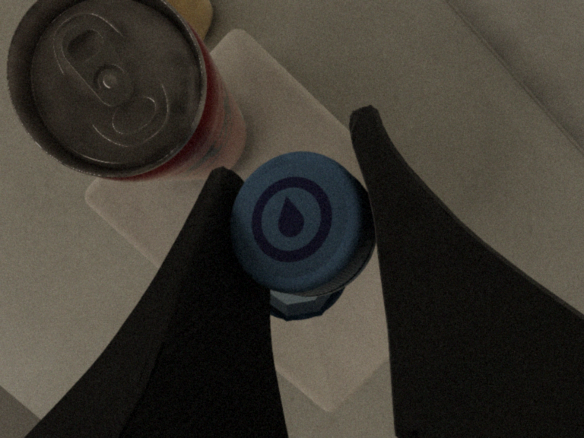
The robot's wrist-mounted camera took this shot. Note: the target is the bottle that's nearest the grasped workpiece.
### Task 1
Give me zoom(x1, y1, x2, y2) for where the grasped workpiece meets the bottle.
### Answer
zoom(140, 80, 450, 390)
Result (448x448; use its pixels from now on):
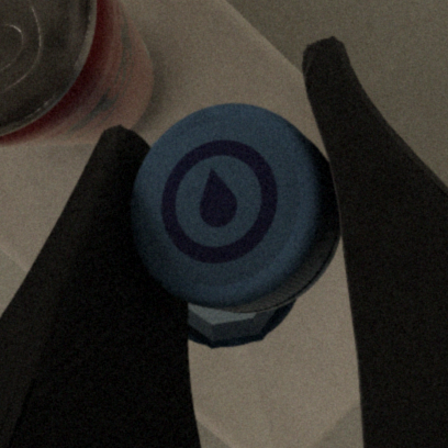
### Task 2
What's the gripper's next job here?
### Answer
Swing the grasped workpiece's back end 25° right and 17° down in the image, pivoting on its leading end. Shift the grasped workpiece 3.0 mm left and 14.5 mm down in the image. Then push it straight on.
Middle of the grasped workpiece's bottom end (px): x=248, y=216
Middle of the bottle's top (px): x=226, y=284
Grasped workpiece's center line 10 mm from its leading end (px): x=225, y=204
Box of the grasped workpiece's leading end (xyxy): [164, 125, 343, 312]
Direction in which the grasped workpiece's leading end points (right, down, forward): [0.39, 0.20, 0.90]
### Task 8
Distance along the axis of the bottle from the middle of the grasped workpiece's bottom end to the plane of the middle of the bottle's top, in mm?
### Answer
Hard to tell when looking along the axis: about 9 to 21 mm. A side view would help.
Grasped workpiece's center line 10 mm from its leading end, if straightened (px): x=255, y=225
